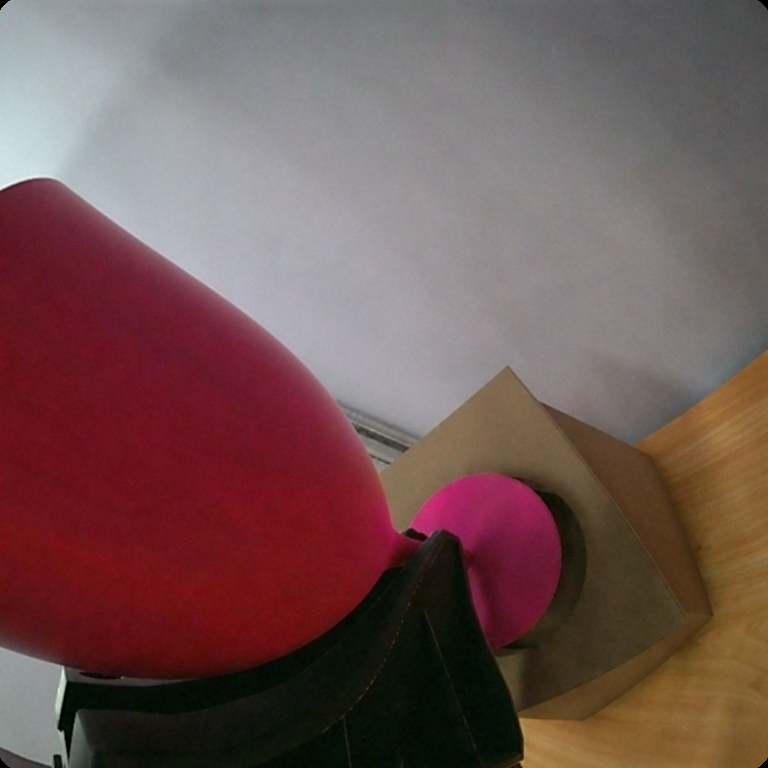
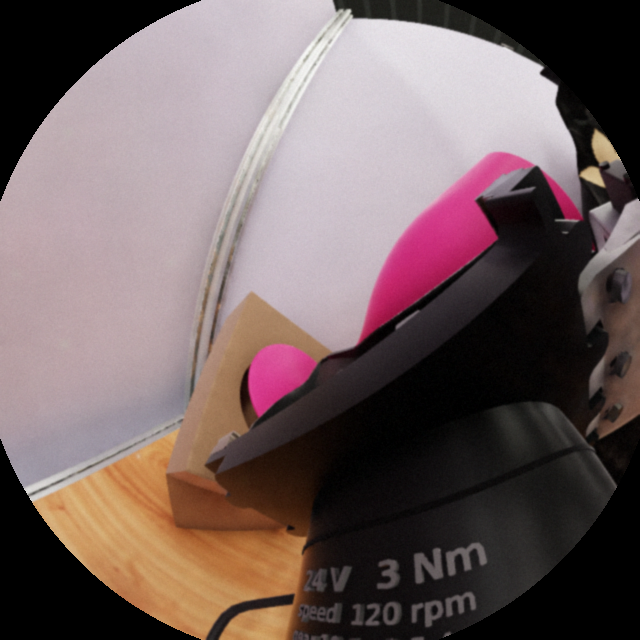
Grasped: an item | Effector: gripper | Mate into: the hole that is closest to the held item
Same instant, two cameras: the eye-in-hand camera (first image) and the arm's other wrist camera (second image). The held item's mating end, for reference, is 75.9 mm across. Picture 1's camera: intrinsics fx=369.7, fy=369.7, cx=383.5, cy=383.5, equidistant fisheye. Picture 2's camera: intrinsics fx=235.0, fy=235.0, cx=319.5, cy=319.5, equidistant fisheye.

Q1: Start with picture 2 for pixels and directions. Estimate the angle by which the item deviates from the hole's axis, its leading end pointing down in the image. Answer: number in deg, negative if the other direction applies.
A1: 0.9

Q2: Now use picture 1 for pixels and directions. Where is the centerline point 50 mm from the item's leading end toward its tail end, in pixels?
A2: [391, 549]

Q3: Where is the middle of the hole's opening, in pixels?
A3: [494, 565]

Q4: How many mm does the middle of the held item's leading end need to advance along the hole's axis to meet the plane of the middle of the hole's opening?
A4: 10.4 mm

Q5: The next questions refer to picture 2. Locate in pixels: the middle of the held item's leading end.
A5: [297, 395]

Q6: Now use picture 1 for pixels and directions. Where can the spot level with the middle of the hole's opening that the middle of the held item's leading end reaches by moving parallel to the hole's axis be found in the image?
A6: [484, 563]

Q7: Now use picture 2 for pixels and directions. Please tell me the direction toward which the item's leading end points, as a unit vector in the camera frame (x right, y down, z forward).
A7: [-0.69, 0.55, 0.46]

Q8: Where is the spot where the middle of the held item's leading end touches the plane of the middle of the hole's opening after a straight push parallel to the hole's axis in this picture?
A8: [287, 400]

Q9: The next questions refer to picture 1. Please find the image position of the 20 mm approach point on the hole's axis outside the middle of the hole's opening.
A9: [471, 562]

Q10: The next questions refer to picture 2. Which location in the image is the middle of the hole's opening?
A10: [291, 406]

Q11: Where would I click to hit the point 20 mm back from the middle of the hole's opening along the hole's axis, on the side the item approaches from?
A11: [312, 396]

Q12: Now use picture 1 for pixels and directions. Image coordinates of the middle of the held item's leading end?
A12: [473, 561]
